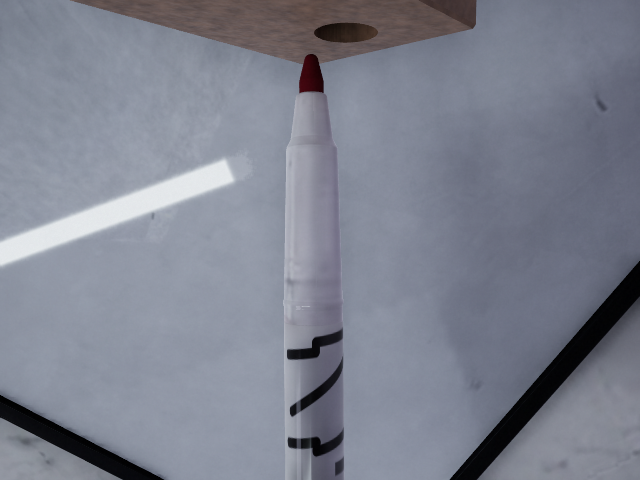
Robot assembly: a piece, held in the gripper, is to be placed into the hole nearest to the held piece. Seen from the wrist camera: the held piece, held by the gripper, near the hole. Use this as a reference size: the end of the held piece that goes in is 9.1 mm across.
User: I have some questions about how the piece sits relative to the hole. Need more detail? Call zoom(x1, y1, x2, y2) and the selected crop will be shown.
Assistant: zoom(160, 0, 510, 350)
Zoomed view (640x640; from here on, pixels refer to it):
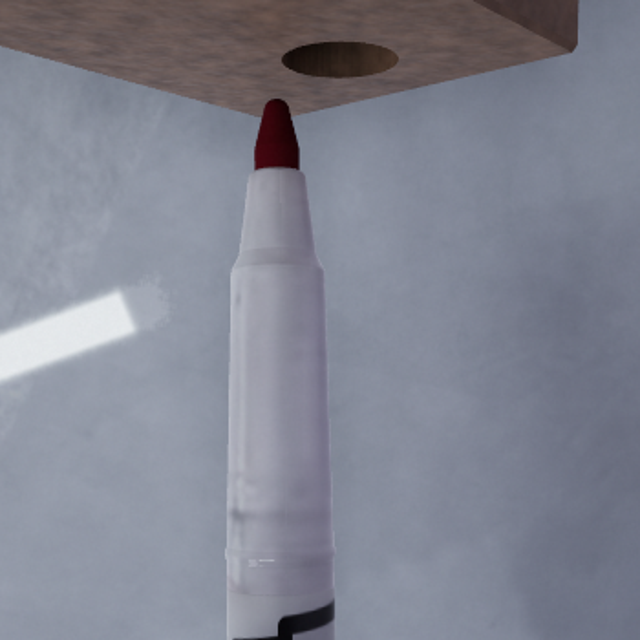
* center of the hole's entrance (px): (339, 60)
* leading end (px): (276, 100)
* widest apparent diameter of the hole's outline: 117 px
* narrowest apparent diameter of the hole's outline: 37 px
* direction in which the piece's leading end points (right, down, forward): [-0.01, -1.00, -0.01]
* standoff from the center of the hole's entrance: 2.8 mm
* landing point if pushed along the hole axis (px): (276, 66)
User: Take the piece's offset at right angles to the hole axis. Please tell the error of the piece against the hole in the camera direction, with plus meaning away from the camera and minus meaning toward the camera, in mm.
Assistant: +1.6 mm
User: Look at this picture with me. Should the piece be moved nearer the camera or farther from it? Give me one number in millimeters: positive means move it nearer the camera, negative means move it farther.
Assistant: +1.6 mm
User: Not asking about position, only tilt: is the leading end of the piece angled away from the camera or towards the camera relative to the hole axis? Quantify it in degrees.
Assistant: away, 4°
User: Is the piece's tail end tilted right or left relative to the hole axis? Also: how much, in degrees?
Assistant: right, 1°
